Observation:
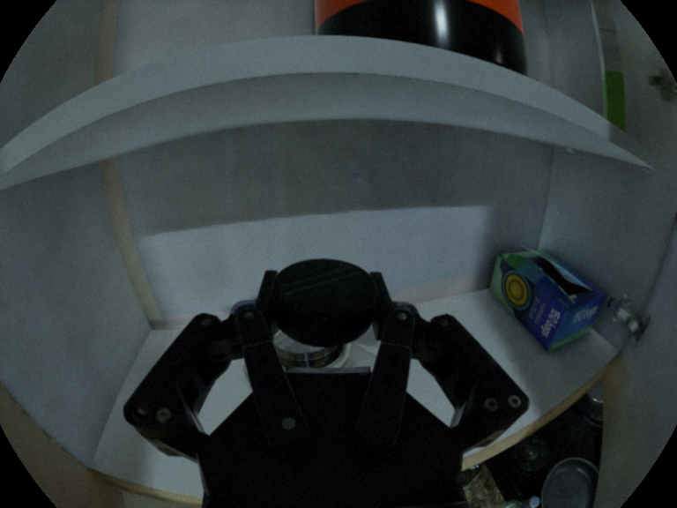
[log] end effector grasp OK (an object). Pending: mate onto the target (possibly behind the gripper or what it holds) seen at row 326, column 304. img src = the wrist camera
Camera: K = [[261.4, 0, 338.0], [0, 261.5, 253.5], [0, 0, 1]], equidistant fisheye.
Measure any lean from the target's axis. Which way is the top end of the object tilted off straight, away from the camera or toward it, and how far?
Toward the camera, 3 degrees
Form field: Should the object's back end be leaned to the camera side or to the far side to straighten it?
The back end should be leaned 3° to the far side.
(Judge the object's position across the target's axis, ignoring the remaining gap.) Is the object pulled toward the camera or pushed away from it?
pulled
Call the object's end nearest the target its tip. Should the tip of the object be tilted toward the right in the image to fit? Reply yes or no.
yes
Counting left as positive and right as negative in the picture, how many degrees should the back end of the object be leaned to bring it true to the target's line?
4°
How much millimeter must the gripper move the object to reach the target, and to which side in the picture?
12.1 mm to the left
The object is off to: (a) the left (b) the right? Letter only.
b
